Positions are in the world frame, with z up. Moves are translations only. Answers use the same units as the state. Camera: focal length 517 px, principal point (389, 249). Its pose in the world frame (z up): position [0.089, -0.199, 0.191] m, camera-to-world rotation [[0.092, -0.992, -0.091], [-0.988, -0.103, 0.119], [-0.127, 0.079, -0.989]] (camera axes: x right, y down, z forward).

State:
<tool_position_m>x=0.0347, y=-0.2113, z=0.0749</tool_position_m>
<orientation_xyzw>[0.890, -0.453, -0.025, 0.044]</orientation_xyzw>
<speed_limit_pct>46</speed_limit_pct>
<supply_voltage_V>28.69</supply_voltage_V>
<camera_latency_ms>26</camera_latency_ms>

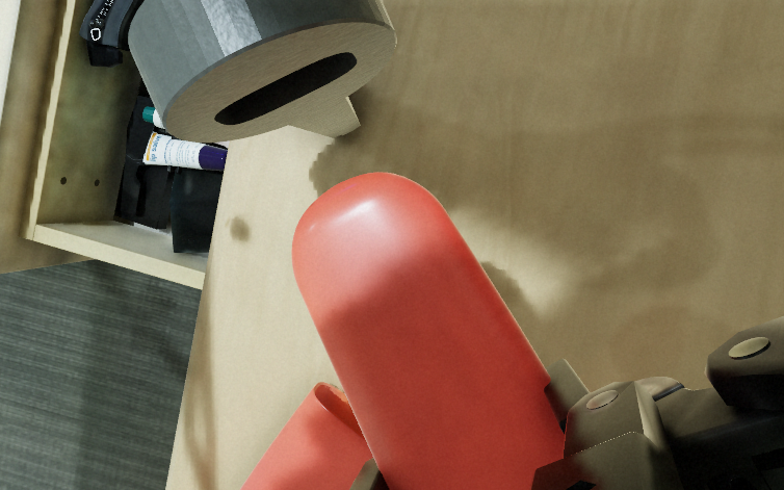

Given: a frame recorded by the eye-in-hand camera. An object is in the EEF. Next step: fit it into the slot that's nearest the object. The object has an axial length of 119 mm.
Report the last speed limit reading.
46%
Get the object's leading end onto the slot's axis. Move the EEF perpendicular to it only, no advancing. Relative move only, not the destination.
x=-0.0019, y=0.0034, z=-0.0075
